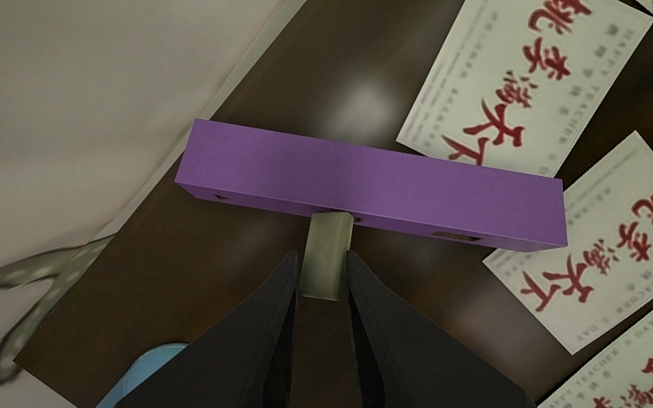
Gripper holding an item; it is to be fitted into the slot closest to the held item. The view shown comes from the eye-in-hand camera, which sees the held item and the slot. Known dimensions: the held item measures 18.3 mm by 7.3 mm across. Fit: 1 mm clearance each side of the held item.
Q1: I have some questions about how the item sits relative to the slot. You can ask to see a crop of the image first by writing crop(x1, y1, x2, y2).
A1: crop(260, 150, 420, 310)
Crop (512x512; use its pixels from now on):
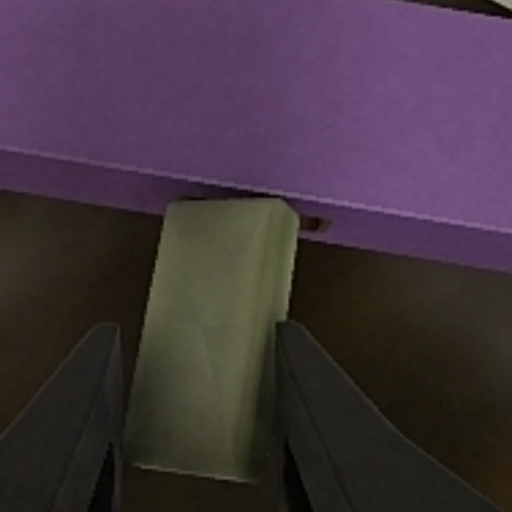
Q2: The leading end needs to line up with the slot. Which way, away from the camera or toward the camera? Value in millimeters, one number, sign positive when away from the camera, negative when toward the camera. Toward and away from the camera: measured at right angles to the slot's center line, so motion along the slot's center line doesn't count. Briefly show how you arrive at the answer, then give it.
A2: Leading end at (233, 206), slot at (253, 215)
Gap along the axis ≈ 1.4 mm
Pushed straight in, it lands at (234, 196)
Its miss has a component of 15.5 px toward the camera
Scale that way ≈ 1.7 px/mm
Offset = 15.5 / 1.7 = 9.1 mm
Answer: 9.1
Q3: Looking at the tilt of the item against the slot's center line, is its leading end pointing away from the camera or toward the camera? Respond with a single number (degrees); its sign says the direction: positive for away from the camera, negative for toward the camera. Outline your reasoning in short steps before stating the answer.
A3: If it were straight, the item would be seen about 76° from end-on
It's seen about 70° from end-on
Its back end leans 76 - 70 = 6° toward the camera, so its leading end points away from the camera
Answer: 6
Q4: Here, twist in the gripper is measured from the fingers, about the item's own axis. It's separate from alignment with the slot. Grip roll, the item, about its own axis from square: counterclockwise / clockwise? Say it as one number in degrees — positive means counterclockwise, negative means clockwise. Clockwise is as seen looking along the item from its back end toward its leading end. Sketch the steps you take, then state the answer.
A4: Across its leading end, its midline runs from (176, 207) to (293, 204)
Square in the fingers, that would run from (168, 196) to (298, 216)
So it's rolled about 28° counterclockwise
Answer: 28
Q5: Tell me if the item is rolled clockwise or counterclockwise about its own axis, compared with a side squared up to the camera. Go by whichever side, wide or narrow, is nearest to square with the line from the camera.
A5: Counterclockwise
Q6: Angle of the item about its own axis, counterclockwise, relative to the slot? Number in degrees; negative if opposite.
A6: 31
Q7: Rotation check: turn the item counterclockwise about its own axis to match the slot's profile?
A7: No
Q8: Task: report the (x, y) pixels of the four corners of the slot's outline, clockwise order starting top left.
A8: (187, 196), (326, 219), (315, 232), (186, 211)
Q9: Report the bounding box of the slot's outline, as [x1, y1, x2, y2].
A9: [186, 196, 326, 232]
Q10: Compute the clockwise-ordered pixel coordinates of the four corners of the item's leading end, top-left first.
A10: (164, 198), (283, 194), (303, 214), (188, 216)
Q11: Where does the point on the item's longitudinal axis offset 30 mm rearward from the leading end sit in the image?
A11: (197, 423)
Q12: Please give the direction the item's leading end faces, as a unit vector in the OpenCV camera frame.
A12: [0.16, -0.91, 0.37]
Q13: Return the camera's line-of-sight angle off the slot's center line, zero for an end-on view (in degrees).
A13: 76 degrees
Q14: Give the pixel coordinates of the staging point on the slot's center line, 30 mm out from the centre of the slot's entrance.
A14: (223, 419)
